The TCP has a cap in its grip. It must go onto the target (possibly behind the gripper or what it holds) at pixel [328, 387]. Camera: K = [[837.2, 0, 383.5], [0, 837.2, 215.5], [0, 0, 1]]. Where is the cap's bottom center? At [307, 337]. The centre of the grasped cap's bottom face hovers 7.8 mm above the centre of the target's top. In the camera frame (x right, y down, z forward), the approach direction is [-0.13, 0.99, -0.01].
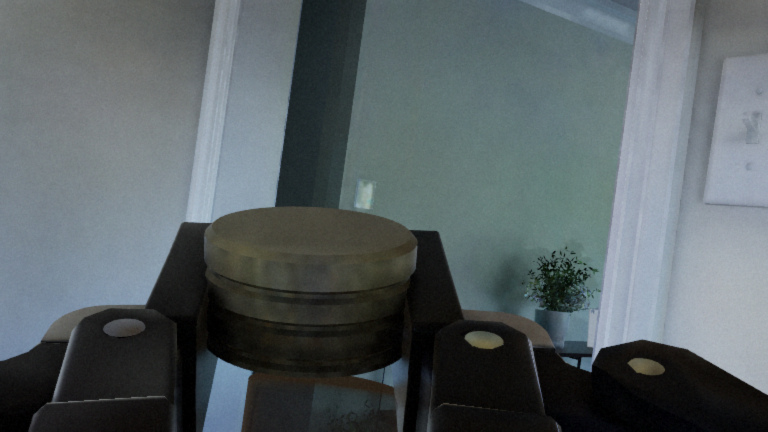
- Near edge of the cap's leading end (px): [301, 379]
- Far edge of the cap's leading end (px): [311, 303]
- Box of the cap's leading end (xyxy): [203, 303, 409, 379]
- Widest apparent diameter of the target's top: 160 px
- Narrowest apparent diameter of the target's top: 32 px
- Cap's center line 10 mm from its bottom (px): [310, 273]
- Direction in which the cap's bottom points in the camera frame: [-0.07, 0.97, 0.22]
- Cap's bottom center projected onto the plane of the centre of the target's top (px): [300, 388]
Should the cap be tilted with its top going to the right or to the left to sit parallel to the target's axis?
Right
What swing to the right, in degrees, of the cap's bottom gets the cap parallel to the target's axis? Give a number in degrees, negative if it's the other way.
-4
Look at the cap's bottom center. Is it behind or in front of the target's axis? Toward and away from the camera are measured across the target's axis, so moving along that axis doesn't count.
In front
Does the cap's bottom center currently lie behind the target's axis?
No
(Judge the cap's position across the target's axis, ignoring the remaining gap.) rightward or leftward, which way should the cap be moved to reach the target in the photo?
rightward
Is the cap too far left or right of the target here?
left
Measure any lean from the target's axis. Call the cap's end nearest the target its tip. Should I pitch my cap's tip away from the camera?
No.
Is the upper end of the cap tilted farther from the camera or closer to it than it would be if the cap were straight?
closer
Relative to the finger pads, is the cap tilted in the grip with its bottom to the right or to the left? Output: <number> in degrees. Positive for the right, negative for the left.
0
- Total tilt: 14°
